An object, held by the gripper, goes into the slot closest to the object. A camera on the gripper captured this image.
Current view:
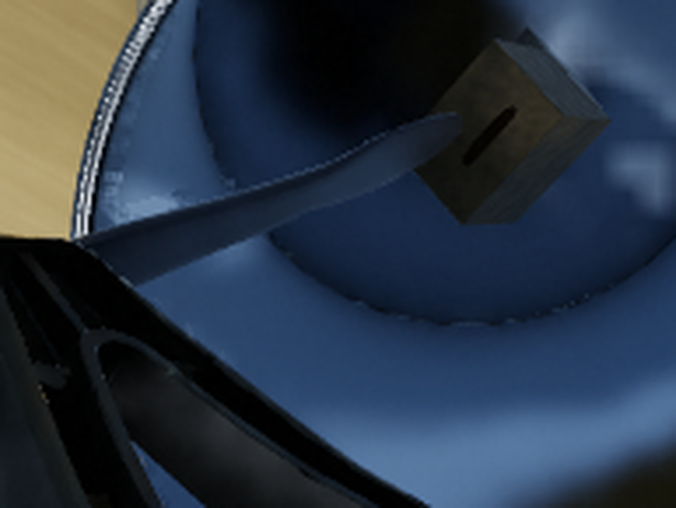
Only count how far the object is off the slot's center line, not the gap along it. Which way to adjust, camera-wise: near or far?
Near.

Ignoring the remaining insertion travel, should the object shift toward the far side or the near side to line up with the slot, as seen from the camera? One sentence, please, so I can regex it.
It should shift toward the near side.

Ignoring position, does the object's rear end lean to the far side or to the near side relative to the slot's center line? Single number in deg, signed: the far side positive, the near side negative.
-8

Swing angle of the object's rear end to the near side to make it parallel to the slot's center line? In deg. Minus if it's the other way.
-8

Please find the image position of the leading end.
(452, 135)

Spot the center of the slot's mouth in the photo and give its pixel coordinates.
(488, 135)

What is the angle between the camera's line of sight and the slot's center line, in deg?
25

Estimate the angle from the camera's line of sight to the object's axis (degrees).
20

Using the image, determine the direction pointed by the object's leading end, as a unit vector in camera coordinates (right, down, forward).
[0.33, -0.21, 0.92]

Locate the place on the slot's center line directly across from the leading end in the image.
(461, 133)

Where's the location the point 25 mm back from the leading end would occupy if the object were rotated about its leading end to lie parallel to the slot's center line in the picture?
(384, 130)
